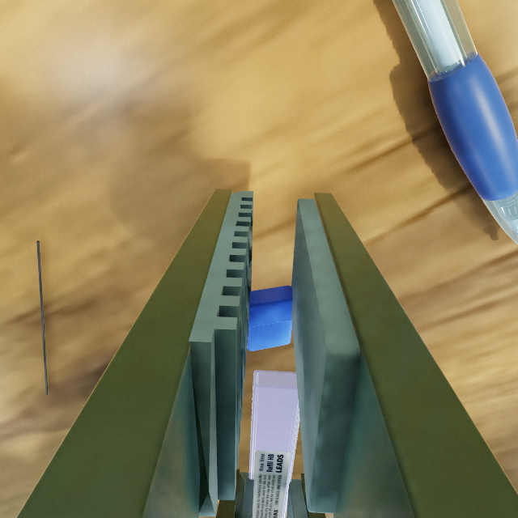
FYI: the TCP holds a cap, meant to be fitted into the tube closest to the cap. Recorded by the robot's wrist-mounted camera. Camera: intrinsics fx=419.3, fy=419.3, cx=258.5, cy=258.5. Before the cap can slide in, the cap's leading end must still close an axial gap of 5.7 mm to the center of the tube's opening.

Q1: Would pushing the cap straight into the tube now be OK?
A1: No. Twist the cap 18° clockwise, as seen from its tail end. Shift the cap 3 mm right and 5 mm towards the camera. Then guide it straight in.
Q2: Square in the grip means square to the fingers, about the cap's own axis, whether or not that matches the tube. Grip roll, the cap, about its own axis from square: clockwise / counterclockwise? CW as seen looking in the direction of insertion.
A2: counterclockwise
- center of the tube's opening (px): x=278, y=379
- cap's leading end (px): x=267, y=342
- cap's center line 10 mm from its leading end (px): x=269, y=305
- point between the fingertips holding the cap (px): x=270, y=251
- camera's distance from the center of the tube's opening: 9.1 cm
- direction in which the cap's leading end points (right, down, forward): [-0.03, 0.84, 0.54]
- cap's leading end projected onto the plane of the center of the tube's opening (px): x=266, y=362
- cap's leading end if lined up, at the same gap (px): x=280, y=360
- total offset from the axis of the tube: 5 mm
